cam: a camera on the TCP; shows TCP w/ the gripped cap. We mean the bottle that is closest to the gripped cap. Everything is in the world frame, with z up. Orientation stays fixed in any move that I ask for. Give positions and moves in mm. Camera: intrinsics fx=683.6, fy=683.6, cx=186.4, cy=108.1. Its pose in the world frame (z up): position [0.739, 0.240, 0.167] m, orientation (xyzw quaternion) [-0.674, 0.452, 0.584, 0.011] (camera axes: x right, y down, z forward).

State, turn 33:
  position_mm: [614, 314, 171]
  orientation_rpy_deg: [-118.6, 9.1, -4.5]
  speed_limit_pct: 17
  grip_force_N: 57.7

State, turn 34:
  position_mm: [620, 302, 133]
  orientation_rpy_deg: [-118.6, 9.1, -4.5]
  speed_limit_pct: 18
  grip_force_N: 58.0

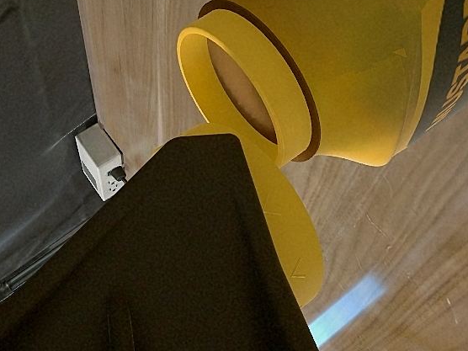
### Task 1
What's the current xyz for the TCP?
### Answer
[620, 302, 133]
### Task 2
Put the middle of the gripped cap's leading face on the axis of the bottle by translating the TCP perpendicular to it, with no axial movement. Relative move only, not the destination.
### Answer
[7, 21, 0]
